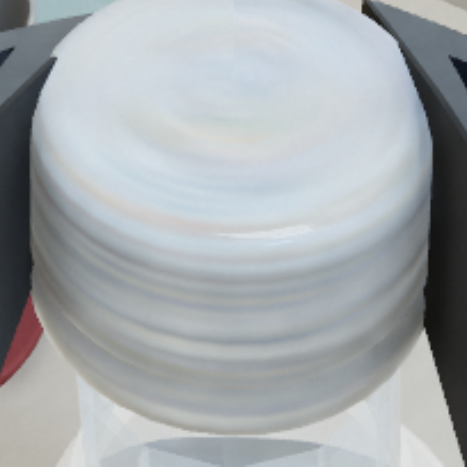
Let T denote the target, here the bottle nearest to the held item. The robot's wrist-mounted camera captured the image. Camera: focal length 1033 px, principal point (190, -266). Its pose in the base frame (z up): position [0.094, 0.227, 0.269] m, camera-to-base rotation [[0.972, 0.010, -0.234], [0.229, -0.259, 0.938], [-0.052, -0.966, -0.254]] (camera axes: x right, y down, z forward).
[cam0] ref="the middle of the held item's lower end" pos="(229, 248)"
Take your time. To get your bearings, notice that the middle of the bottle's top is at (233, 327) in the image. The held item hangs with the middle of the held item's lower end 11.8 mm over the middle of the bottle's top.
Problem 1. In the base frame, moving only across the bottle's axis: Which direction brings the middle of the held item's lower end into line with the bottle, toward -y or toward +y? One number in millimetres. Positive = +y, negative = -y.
+1.9

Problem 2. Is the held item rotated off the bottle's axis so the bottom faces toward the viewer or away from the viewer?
Away

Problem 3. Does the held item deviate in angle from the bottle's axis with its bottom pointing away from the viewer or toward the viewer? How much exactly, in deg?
Away, 5°

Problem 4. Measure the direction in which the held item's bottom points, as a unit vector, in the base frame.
[-0.07, 0.07, -1.00]

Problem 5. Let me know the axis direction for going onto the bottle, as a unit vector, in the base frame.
[0.00, 0.00, -1.00]

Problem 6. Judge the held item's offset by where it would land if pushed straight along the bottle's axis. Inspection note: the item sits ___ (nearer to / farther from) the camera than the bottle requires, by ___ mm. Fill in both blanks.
Nearer to, 1.9 mm

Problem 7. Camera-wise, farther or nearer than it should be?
Nearer

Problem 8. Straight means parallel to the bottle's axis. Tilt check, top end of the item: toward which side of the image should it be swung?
Left
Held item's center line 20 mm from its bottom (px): (231, 86)
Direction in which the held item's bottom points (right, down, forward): [0.00, 0.94, 0.33]
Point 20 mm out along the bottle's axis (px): (226, 167)
